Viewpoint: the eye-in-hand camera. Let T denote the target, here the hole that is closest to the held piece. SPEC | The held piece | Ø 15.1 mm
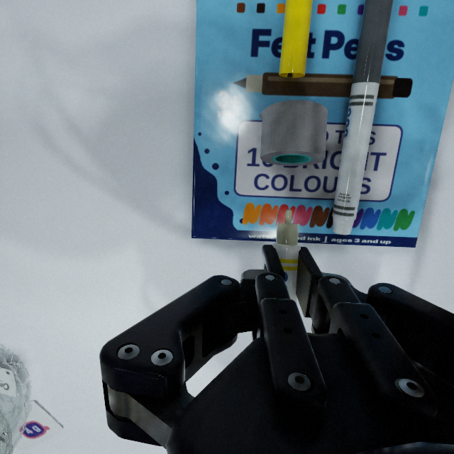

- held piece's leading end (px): (288, 208)
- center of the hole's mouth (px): (291, 159)
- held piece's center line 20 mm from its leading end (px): (286, 245)
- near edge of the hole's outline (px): (292, 155)
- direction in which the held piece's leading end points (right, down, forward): [0.05, -1.00, -0.06]
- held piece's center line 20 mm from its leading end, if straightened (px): (286, 246)

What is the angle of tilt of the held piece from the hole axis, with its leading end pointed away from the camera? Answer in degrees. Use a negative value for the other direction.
-4

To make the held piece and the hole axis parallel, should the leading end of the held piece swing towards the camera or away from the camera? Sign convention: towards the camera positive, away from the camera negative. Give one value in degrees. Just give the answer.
-4

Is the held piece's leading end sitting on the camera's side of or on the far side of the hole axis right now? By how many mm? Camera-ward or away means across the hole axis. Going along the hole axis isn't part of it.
Hard to tell from this view: probably between 9.0 mm to the camera's side and 2.0 mm to the far side. I'd look again from closer, or from another side.
